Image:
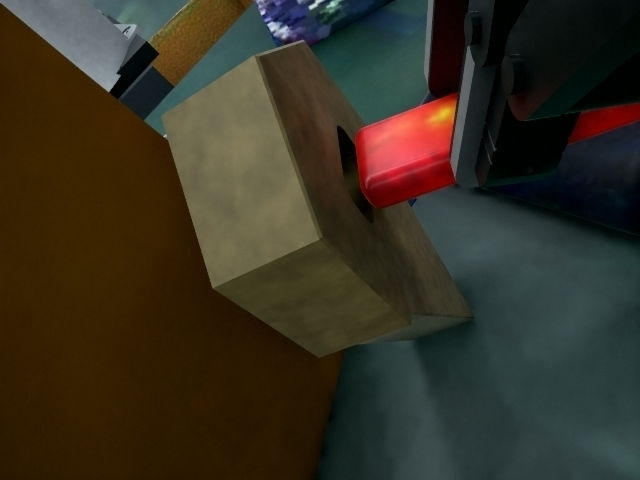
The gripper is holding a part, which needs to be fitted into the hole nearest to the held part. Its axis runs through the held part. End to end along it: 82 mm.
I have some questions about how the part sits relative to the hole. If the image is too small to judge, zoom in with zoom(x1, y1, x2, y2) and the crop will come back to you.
zoom(310, 40, 530, 260)
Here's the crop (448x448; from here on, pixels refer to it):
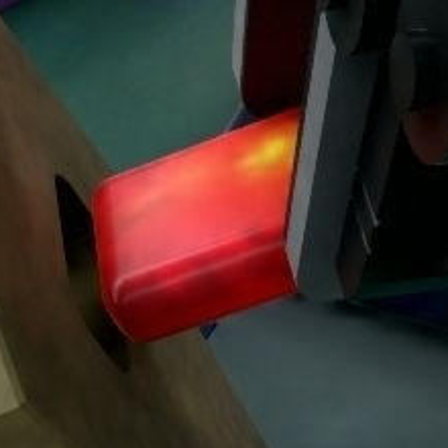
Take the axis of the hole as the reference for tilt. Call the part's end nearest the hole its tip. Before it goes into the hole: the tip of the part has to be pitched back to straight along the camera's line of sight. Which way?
Away from the lens
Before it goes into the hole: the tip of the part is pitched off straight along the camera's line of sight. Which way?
Toward the lens
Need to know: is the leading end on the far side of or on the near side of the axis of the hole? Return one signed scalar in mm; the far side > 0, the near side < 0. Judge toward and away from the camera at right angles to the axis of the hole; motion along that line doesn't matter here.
-2.8
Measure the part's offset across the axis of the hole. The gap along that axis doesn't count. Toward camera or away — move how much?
2.8 mm away from the camera.
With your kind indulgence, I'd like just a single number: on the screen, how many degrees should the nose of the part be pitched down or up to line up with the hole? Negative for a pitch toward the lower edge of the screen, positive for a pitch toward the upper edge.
-6°
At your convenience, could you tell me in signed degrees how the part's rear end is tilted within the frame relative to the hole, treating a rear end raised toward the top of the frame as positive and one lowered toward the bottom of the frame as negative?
-6°
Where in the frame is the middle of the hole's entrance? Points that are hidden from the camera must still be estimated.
[91, 269]
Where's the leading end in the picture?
[101, 266]
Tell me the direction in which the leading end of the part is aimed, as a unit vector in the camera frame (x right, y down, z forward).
[-0.91, 0.30, 0.30]
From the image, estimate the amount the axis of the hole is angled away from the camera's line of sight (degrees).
74
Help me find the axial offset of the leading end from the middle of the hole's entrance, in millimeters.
2.2
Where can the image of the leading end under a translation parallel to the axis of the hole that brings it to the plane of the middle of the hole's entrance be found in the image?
[87, 274]
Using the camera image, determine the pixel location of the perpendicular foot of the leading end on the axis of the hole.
[106, 262]
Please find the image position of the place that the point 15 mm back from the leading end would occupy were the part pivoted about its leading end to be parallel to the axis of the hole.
[206, 214]
